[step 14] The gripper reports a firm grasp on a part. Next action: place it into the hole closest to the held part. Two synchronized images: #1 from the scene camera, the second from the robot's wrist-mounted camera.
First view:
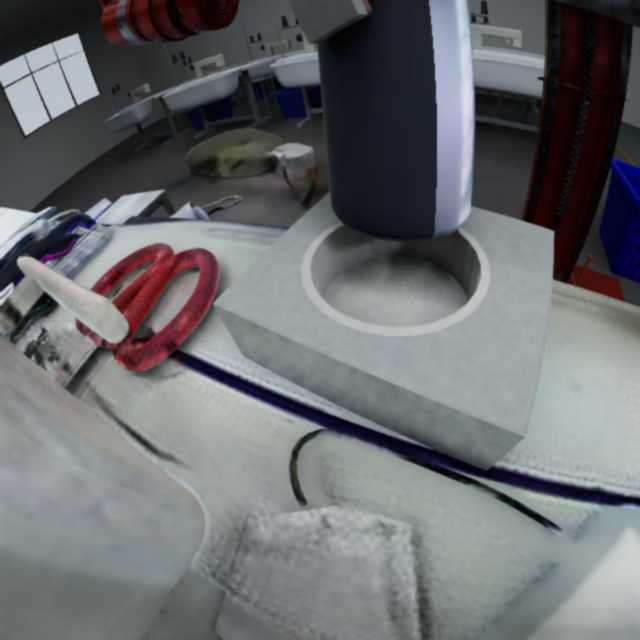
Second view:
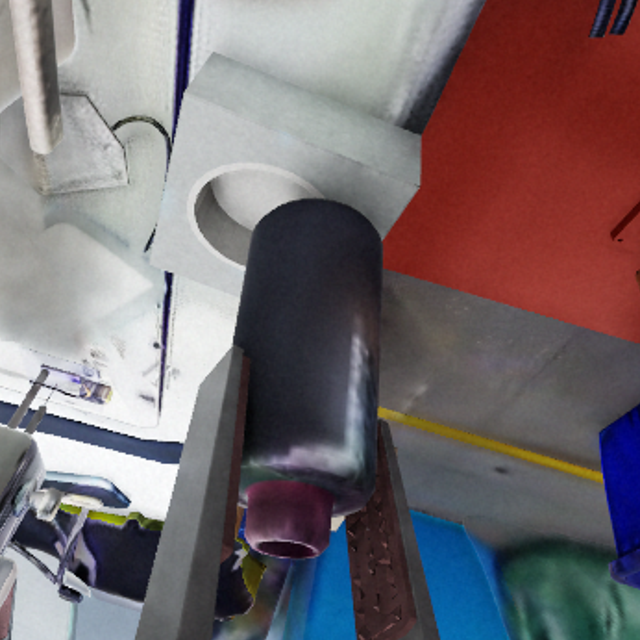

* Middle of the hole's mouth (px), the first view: [395, 258]
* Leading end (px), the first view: [400, 208]
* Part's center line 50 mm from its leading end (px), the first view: [397, 79]
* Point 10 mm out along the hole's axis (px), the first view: [395, 235]
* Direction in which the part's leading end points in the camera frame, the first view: [0.13, 0.70, 0.70]
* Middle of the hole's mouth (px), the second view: [261, 225]
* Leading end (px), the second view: [316, 243]
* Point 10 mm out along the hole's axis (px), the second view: [255, 242]
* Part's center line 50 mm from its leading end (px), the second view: [306, 350]
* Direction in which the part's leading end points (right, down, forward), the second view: [0.10, -0.67, 0.74]
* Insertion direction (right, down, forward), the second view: [0.19, -0.65, 0.74]
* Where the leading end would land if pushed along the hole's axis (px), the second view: [318, 234]
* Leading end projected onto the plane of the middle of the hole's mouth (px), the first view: [401, 220]
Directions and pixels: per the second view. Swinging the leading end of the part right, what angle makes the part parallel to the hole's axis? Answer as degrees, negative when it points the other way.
5.1
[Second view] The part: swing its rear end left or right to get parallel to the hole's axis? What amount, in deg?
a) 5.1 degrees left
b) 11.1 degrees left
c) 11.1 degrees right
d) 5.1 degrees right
a
